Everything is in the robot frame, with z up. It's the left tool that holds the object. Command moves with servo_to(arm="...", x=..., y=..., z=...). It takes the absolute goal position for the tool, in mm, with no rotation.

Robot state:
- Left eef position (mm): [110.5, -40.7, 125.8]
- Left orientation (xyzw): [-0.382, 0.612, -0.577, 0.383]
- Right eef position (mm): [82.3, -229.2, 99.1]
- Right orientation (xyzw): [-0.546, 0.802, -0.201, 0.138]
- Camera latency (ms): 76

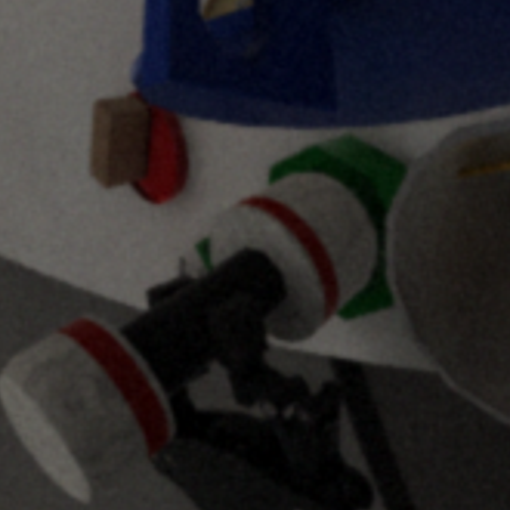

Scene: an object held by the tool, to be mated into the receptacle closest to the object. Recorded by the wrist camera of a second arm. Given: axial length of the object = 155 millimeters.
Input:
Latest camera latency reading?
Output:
76 ms

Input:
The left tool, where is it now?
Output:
[110.5, -40.7, 125.8]

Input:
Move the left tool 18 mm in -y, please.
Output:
servo_to(arm="left", x=110.5, y=-58.7, z=125.8)
